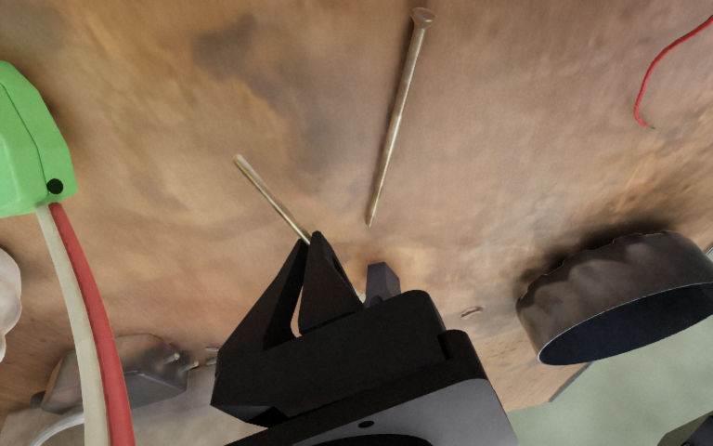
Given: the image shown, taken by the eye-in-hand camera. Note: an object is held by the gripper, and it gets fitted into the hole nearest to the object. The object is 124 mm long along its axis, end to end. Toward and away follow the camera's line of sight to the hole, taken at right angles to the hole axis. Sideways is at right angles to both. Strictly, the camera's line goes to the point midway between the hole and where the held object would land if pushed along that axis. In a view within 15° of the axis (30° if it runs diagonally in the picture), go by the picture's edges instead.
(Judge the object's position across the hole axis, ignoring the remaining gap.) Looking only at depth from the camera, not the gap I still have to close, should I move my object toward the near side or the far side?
Toward the near side.

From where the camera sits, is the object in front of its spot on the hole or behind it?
behind

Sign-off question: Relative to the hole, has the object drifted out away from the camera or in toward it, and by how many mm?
Out away from the camera, 4.5 mm

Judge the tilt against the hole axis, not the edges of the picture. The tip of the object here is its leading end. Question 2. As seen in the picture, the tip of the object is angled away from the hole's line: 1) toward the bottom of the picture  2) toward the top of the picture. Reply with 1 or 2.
1

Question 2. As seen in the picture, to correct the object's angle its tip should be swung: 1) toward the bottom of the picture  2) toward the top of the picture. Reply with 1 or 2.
2

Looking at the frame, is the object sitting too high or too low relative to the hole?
Too low

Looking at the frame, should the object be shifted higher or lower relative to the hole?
Higher
